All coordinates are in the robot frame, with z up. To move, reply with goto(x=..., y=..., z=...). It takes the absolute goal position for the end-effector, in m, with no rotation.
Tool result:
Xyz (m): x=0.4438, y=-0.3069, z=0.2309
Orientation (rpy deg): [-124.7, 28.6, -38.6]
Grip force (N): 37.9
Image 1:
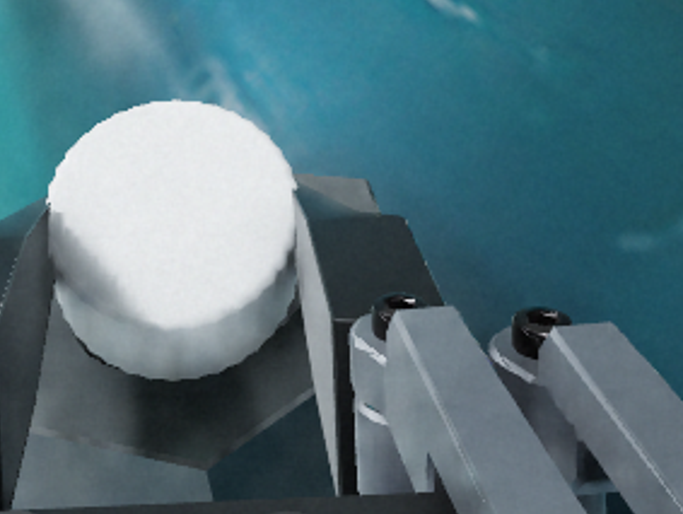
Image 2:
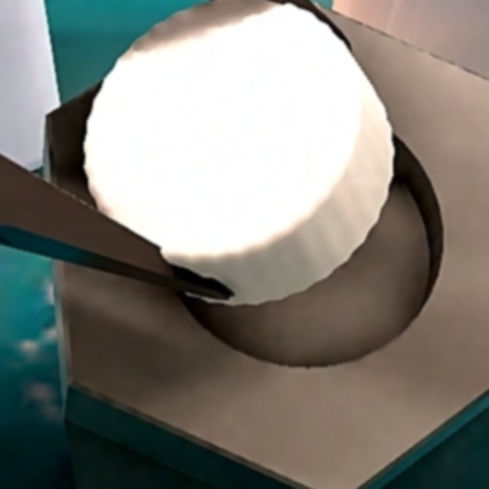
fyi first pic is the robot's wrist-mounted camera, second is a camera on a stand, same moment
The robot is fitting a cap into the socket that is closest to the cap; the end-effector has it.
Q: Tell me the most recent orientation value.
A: [-124.7, 28.6, -38.6]
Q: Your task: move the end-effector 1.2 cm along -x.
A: goto(x=0.4318, y=-0.3069, z=0.2309)
